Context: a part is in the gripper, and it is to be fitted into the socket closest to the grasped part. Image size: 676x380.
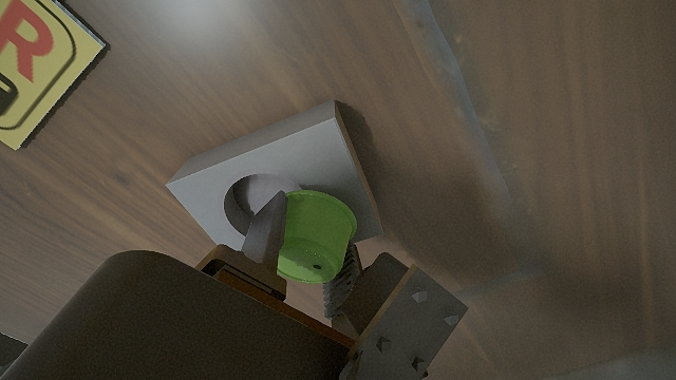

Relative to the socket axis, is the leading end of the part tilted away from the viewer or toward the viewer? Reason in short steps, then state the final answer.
Leading end at [314, 219]
30 mm back along its center line: [301, 264]
If it were straight, that would be at [312, 256]
The difference has a component of 11.1 px away from the viewer
At about 1.4 px/mm, that's 11.1 / 1.4 = 7.9 mm
Its back end leans asin(7.9 / 30) = 15° that way, so its leading end points toward the viewer
Answer: Toward

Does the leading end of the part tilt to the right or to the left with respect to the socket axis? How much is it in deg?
Right, 8 degrees

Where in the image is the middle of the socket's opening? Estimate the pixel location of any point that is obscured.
[268, 211]

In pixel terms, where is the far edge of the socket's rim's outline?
[264, 243]

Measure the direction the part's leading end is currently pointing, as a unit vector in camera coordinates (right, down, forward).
[0.17, -0.71, 0.68]

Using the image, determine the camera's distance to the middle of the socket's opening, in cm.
18.0 cm

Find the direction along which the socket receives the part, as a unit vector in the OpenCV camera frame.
[-0.03, -0.54, 0.84]

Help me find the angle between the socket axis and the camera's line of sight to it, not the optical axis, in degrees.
39 degrees

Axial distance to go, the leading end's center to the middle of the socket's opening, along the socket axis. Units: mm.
7.7 mm

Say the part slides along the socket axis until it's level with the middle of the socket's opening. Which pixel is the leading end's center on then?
[315, 211]

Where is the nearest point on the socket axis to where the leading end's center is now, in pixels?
[266, 219]
